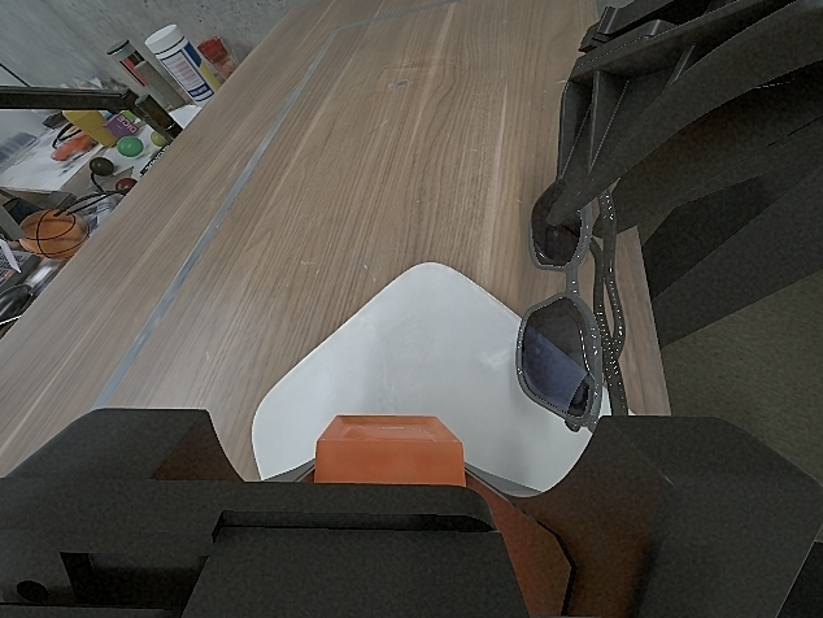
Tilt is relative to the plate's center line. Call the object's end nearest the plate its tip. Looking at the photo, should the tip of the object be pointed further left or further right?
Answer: It should be pointed further right.
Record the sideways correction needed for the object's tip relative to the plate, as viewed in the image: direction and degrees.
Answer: Right, 16°
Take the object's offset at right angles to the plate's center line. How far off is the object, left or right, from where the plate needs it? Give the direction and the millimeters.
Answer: 14.8 mm left
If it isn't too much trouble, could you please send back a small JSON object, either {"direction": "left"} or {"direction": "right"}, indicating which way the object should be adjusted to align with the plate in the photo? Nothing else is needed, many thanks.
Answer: {"direction": "right"}
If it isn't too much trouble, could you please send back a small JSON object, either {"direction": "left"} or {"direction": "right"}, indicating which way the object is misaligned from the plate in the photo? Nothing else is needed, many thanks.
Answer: {"direction": "left"}
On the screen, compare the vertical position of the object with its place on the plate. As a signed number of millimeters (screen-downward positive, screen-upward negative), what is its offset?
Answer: +13.1 mm
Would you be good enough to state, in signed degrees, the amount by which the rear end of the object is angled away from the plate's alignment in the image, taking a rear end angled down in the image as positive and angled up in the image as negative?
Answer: +12°
